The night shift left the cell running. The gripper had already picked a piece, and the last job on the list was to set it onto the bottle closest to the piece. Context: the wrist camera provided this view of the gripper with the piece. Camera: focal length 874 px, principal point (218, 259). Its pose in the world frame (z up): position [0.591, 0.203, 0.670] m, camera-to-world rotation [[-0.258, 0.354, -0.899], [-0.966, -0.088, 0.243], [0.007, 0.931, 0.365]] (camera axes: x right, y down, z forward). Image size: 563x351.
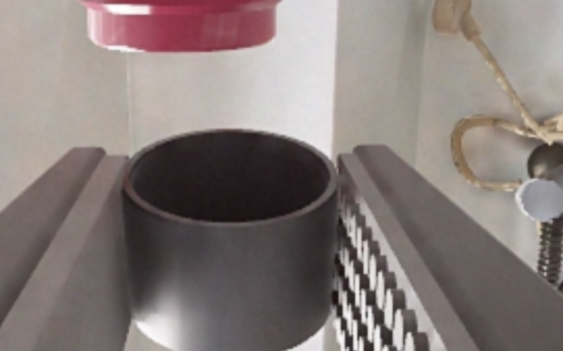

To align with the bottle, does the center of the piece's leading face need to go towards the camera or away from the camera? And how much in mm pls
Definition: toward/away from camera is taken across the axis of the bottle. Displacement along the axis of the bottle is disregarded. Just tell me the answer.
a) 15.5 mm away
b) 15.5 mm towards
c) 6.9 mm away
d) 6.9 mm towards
c

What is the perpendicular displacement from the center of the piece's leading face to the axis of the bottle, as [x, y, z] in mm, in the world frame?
[-5.2, 7.0, 0.0]

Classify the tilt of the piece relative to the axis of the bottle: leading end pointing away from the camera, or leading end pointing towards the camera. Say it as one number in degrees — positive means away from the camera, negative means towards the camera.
-11

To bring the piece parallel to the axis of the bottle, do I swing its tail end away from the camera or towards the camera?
towards

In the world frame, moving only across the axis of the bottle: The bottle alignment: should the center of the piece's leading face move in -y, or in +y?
+y

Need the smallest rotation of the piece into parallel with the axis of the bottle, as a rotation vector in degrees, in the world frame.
[3, 11, 0]

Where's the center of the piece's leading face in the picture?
(229, 172)

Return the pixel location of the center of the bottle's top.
(183, 40)

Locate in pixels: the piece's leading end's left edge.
(118, 173)

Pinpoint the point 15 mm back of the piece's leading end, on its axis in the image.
(229, 279)

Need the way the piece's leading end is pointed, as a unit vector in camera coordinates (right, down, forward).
[0.00, -0.85, -0.53]

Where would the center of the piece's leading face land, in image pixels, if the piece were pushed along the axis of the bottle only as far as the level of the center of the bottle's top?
(229, 47)

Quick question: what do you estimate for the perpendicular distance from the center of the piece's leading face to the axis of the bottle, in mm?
8.7 mm
